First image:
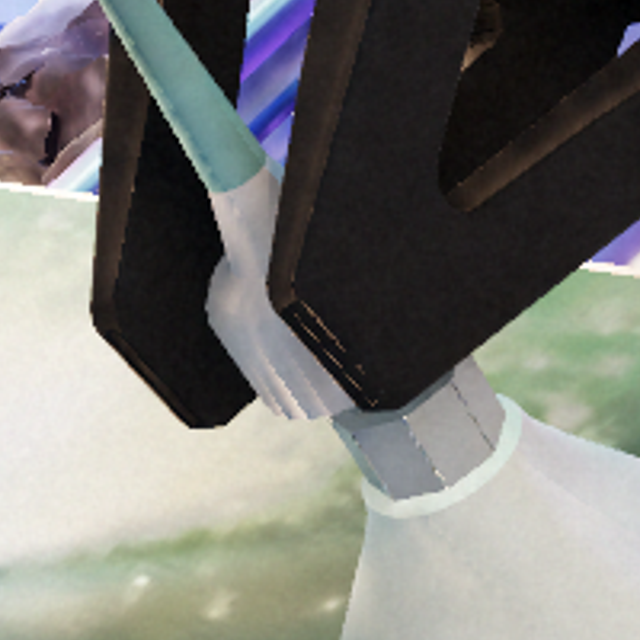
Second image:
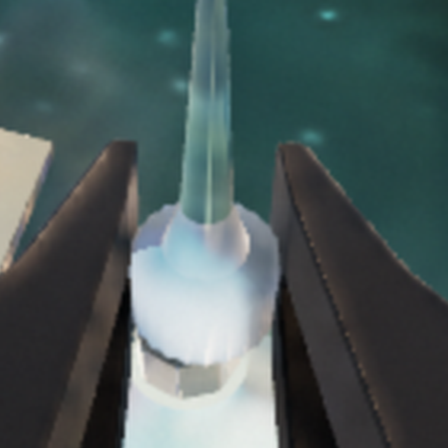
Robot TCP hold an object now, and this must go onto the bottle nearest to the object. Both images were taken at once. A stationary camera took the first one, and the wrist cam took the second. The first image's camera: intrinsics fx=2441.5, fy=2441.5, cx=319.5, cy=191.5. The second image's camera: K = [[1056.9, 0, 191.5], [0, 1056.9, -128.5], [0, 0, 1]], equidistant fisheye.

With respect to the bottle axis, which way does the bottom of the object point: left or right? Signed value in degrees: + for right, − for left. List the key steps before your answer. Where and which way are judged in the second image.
Bottom at [203, 305]
30 mm back along its center line: [208, 125]
If it were straight, that would be at [202, 125]
The difference has a component of 5.4 px right
At about 11.04 px/mm, that's 5.4 / 11.04 = 0.5 mm
Its top leans asin(0.5 / 30) = 1° that way, so its bottom points left
Answer: -1
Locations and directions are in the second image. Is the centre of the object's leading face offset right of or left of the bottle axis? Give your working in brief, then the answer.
Bottom at [203, 305], bottle at [187, 322]
Gap along the axis ≈ 3.1 mm
Pushed straight on, it lands at [203, 319]
Its miss has a component of 16.6 px right
Scale that way ≈ 8.86 px/mm
Offset = 16.6 / 8.86 = 1.9 mm
Answer: right
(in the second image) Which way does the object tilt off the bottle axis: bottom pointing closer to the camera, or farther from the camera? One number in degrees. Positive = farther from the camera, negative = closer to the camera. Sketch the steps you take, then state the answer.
If it were straight, the object would be seen about 33° from end-on
It's seen about 33° from end-on
Its top leans 33 - 33 = 0°
Answer: 0
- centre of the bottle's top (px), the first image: [393, 376]
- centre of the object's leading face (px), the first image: [354, 352]
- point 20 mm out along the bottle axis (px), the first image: [271, 180]
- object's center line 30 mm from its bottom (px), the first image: [158, 50]
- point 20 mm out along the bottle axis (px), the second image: [184, 217]
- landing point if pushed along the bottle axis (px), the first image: [373, 381]
